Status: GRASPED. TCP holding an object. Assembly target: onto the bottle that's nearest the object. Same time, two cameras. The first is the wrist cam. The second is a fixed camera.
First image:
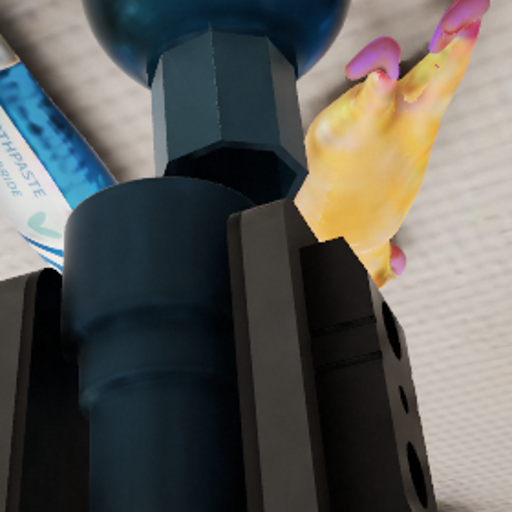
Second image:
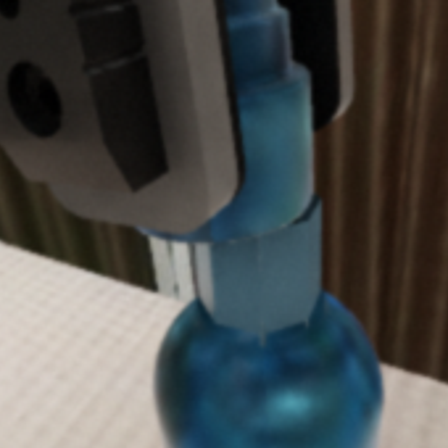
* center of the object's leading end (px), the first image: [164, 227]
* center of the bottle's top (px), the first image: [231, 184]
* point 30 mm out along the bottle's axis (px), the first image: [250, 415]
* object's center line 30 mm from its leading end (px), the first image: [179, 462]
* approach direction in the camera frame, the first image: [-0.04, -0.83, 0.55]
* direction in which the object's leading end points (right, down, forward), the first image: [-0.06, -0.83, 0.56]
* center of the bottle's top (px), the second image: [254, 200]
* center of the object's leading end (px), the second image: [217, 201]
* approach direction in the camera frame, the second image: [0.10, 0.91, 0.41]
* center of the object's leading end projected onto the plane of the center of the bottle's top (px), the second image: [219, 226]
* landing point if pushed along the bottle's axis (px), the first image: [163, 201]
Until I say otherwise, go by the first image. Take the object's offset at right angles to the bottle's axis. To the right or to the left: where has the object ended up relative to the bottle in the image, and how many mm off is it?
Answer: To the left, 9 mm
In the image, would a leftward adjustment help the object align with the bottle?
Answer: No
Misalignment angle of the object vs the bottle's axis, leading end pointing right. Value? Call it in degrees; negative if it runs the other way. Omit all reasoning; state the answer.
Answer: -1
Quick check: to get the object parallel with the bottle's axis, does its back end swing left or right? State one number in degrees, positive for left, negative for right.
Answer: 1
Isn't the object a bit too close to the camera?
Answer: No
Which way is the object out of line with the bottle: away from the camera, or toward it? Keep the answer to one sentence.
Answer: It is out of line away from the camera.
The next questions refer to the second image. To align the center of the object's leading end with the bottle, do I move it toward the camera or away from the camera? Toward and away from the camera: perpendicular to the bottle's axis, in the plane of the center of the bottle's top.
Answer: away
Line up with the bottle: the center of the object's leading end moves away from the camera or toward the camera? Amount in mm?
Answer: away, 7 mm
